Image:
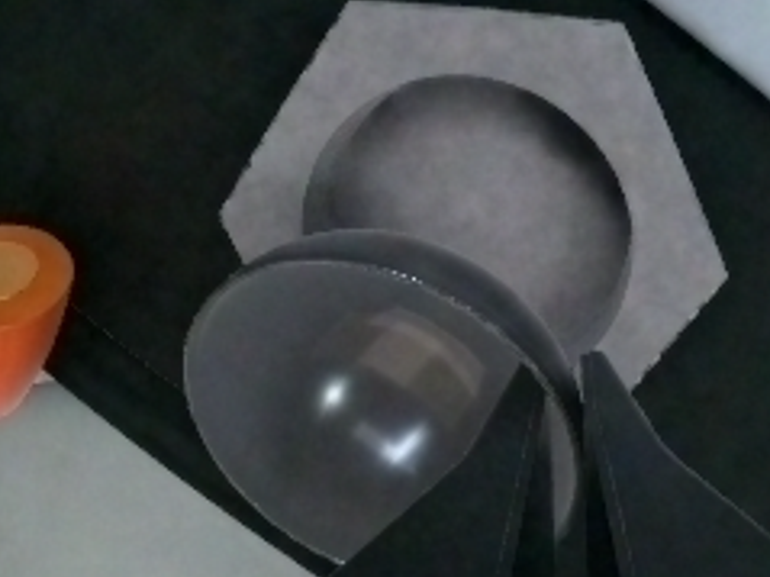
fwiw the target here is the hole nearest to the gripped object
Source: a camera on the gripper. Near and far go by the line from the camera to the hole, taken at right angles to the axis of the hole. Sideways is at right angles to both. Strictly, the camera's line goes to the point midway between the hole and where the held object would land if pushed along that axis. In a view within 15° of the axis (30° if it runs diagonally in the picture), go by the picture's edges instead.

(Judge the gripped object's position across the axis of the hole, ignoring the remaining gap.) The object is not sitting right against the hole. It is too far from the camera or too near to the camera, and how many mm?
Too far from the camera, by 10.4 mm.

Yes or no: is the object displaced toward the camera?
No

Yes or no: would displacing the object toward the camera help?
Yes

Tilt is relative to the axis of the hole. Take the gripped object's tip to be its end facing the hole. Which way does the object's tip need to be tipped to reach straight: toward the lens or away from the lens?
Away from the lens, by 16°.

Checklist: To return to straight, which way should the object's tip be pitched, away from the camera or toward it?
The tip should be pitched 16° away from the camera.

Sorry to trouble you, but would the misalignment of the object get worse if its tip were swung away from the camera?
No
